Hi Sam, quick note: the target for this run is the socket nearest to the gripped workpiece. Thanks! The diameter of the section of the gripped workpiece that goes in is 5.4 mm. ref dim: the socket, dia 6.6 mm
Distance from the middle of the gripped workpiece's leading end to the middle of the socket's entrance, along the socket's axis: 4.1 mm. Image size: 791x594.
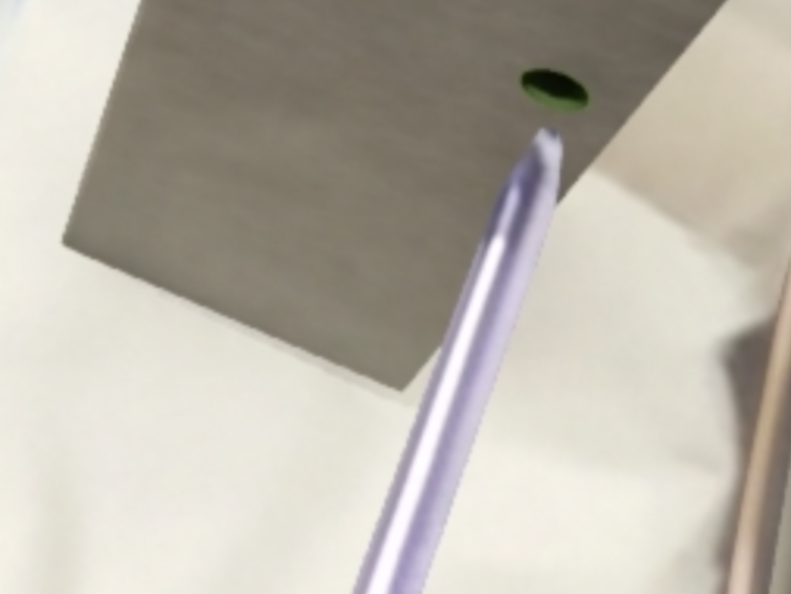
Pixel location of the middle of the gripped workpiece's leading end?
(551, 134)
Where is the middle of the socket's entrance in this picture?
(554, 89)
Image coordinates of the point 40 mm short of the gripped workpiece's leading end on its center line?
(407, 538)
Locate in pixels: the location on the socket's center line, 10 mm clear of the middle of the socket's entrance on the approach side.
(522, 181)
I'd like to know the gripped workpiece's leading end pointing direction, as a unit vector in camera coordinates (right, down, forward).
[0.33, -0.78, 0.53]
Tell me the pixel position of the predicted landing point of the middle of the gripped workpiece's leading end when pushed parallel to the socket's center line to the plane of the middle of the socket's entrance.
(564, 97)
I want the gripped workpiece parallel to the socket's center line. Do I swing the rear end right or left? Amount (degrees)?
Right, 0.5°
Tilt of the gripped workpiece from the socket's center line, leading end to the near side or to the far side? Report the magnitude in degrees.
Near side, 0.1°
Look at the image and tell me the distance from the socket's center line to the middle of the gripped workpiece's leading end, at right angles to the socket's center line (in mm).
1.3 mm
